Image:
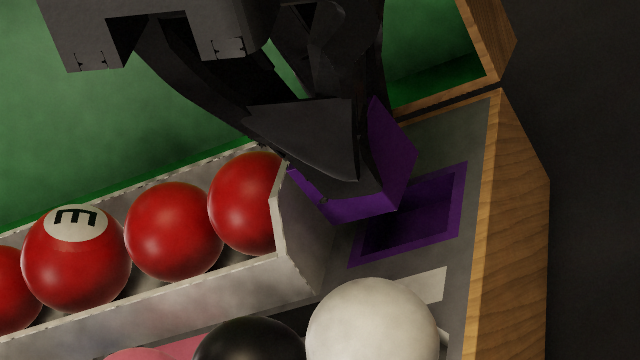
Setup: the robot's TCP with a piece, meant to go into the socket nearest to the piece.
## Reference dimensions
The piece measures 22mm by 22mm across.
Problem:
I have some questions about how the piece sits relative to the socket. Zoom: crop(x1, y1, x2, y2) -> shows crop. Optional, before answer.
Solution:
crop(280, 100, 480, 300)
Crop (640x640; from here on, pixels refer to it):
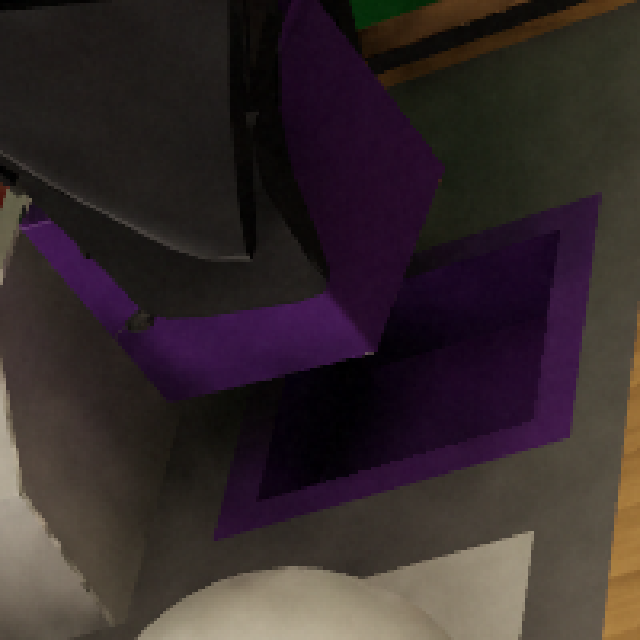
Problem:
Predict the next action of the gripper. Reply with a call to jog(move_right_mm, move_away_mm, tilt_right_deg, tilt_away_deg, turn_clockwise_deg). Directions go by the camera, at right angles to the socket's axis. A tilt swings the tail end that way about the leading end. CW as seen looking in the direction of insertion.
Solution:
jog(3.9, -5.7, 6, 0, -11)
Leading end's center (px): [309, 288]
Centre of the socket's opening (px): [411, 364]
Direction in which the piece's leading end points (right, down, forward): [0.57, 0.68, 0.46]
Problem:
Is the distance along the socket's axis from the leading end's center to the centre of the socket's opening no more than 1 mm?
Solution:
No
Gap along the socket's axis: 8.1 mm
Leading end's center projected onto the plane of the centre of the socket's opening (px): [352, 358]
